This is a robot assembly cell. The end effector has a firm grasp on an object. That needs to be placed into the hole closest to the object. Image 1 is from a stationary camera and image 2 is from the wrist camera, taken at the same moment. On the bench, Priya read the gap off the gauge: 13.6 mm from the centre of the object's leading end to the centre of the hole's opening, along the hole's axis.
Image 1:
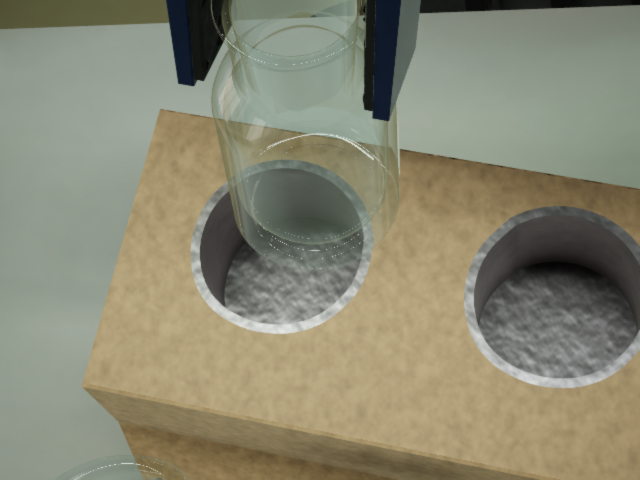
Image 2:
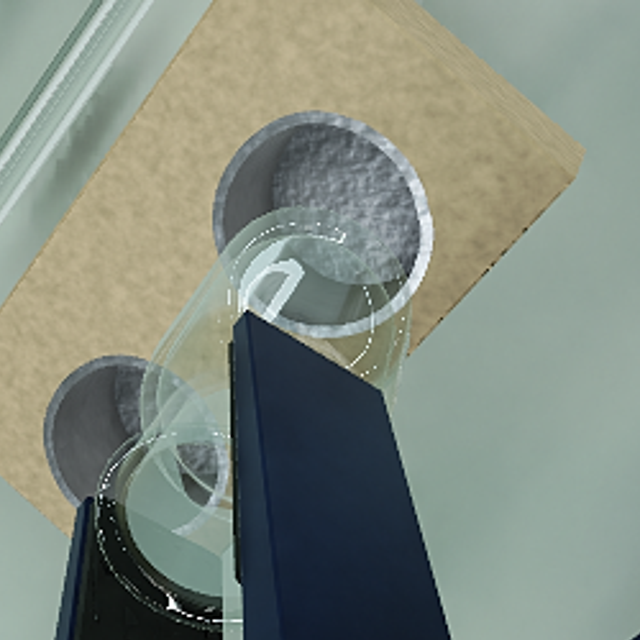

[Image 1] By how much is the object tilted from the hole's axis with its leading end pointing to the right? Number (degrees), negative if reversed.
-6
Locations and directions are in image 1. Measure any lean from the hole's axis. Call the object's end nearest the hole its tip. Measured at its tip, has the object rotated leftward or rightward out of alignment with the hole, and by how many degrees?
Leftward, 6°
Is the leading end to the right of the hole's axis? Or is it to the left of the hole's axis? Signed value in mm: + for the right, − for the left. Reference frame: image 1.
13
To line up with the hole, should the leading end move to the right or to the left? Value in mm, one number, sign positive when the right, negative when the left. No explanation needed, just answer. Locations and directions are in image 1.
-13
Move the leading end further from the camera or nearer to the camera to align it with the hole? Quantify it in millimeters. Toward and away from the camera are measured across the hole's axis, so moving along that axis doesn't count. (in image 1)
nearer, 3 mm
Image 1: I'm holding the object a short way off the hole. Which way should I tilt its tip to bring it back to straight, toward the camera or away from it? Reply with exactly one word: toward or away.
away
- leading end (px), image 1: [315, 200]
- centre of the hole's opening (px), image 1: [280, 245]
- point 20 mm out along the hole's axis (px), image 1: [269, 220]
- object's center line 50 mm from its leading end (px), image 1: [303, 97]
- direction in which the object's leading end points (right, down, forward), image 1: [0.06, 0.46, 0.88]
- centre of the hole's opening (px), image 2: [318, 227]
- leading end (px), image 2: [310, 303]
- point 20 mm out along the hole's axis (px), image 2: [293, 247]
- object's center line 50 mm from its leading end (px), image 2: [262, 410]
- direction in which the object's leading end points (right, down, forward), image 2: [0.22, -0.43, 0.88]
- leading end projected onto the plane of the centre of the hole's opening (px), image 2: [326, 287]
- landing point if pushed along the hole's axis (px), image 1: [321, 218]
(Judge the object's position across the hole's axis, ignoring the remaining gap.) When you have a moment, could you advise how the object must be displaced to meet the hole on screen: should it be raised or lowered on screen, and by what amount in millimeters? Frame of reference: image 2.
Raised, 13 mm
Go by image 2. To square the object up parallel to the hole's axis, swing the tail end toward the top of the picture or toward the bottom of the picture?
up
